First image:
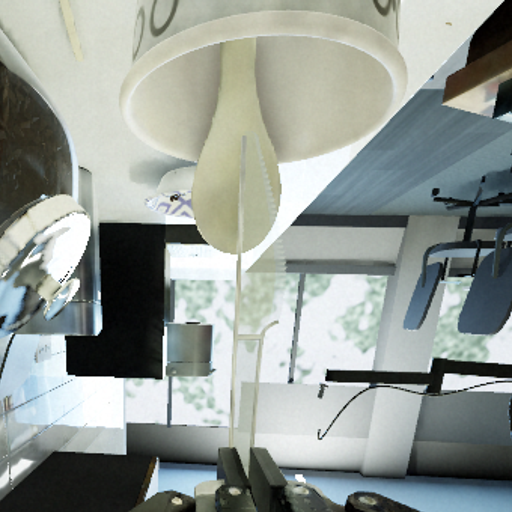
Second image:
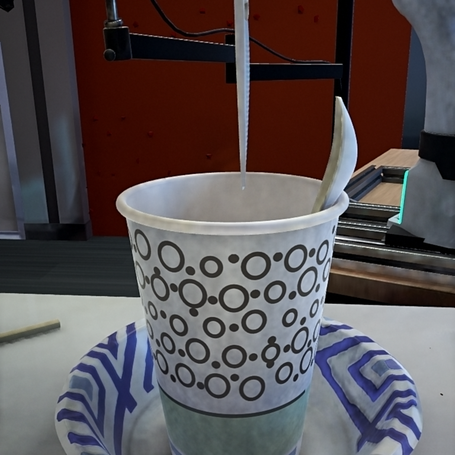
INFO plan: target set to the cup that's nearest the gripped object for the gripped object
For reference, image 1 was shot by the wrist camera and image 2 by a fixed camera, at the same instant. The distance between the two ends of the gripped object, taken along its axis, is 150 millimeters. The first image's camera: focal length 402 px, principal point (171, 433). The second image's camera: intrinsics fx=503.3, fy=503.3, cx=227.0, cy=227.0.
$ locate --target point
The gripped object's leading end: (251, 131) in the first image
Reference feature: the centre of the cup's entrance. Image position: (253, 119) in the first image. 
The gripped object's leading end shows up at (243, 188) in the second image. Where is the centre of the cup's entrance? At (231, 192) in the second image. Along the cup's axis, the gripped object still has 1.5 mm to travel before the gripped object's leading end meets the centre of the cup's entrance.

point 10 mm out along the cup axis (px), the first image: (250, 154)
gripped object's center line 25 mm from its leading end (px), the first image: (247, 211)
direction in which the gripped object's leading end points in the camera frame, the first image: [0.01, -0.96, -0.26]
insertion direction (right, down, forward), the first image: [0.03, -0.96, -0.29]
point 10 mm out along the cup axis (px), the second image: (230, 167)
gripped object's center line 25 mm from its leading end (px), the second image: (241, 123)
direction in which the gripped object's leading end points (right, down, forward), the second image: [0.03, 0.96, 0.27]
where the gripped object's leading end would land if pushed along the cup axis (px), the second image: (243, 192)
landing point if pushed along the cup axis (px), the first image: (252, 125)
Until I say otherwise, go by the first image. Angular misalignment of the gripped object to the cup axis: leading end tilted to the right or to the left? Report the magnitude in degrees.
1.1° left
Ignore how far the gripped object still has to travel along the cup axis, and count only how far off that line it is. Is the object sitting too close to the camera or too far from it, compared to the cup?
Too far
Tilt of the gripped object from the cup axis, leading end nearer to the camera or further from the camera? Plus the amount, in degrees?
1.1° further
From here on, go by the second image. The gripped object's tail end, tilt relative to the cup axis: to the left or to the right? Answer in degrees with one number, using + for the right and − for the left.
-1.1
